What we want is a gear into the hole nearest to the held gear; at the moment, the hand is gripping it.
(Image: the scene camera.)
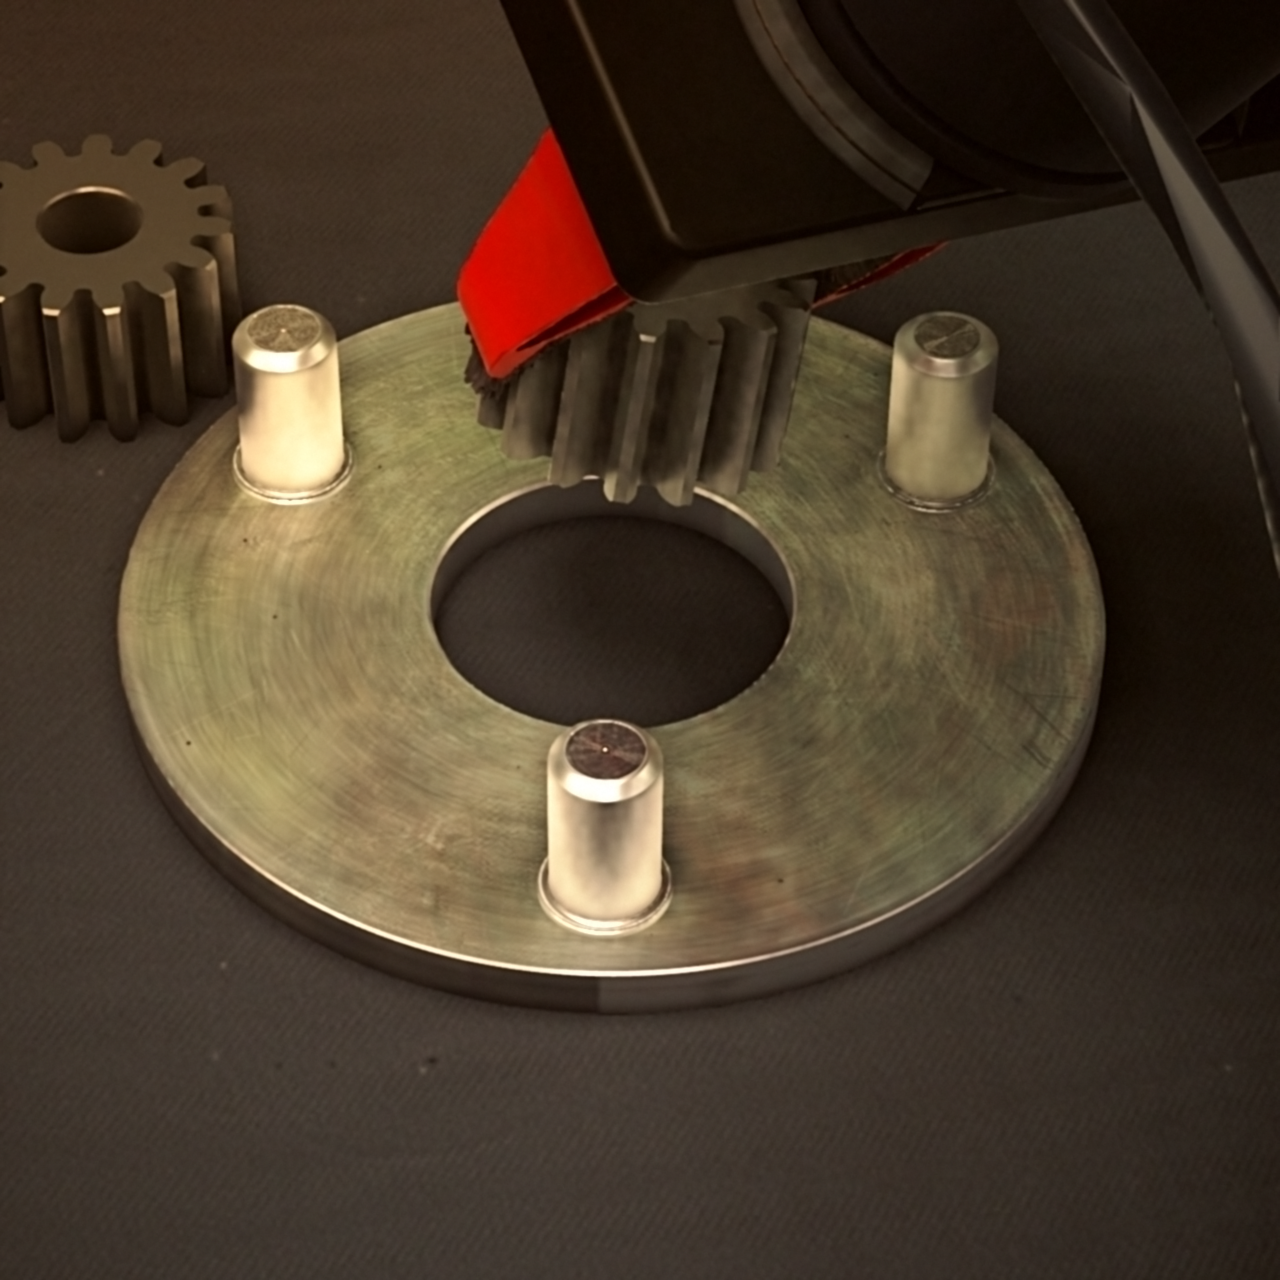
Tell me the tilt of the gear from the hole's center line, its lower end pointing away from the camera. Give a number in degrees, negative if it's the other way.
-10
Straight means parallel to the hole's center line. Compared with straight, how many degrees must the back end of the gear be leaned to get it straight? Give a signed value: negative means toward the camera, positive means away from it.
-10°
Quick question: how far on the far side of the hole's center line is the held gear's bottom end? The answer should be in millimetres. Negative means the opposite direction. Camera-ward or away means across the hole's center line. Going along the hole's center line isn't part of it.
2.0
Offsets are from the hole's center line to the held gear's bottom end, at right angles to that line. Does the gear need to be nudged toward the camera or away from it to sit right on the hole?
Toward it
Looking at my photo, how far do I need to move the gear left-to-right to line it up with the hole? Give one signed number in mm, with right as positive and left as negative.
-2.1 mm
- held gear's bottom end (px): (628, 420)
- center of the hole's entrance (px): (612, 597)
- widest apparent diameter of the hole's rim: 362 px
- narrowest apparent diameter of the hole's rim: 251 px
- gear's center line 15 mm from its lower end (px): (645, 324)
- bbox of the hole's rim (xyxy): [431, 474, 793, 726]
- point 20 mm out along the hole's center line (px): (612, 491)
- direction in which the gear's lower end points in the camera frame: [-0.15, 0.81, 0.57]
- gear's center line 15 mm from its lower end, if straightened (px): (629, 334)
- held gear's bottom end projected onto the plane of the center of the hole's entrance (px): (626, 587)
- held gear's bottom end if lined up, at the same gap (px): (613, 429)
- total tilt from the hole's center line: 13 deg
